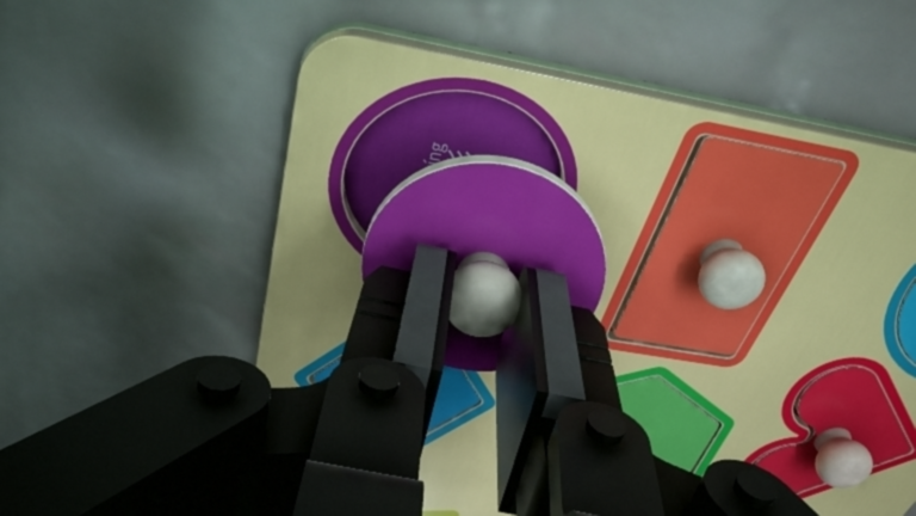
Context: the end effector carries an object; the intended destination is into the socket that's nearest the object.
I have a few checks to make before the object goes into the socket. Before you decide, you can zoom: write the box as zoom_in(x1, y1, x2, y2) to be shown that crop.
zoom_in(250, 0, 680, 430)
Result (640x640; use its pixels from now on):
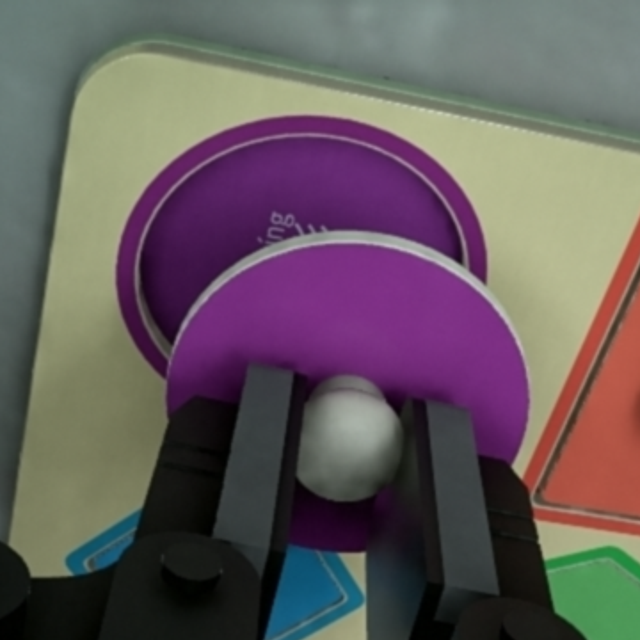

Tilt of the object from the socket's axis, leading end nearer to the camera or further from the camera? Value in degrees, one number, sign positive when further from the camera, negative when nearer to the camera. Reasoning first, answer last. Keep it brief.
If it were straight, the object would be seen about 38° from end-on
It's seen about 31° from end-on
Its rear end leans 38 - 31 = 7° nearer to the camera, so its leading end points further from the camera
So: 7

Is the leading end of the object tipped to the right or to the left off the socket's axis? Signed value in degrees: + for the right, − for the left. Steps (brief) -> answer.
Leading end at (347, 394)
10 mm back along its center line: (346, 440)
If it were straight, that would be at (352, 449)
The difference has a component of 5.9 px to the left
At about 8.93 px/mm, that's 5.9 / 8.93 = 0.7 mm
Its rear end leans asin(0.7 / 10) = 4° that way, so its leading end points to the right
So: 4

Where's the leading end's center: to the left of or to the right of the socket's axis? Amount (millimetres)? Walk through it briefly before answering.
Leading end at (347, 394), socket at (302, 284)
Gap along the axis ≈ 24.0 mm
Pushed straight in, it lands at (336, 282)
Its miss has a component of 33.9 px to the right
Scale that way ≈ 7.56 px/mm
Offset = 33.9 / 7.56 = 4.5 mm
So: Right, 4.5 mm
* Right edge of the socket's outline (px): (466, 271)
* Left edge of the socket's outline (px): (138, 297)
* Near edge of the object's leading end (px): (336, 229)
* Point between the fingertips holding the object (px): (337, 487)
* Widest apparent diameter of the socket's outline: 328 px
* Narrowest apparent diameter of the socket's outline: 273 px
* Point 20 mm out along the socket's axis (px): (307, 376)
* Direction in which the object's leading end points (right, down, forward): [0.04, -0.51, 0.86]
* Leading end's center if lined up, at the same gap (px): (309, 396)
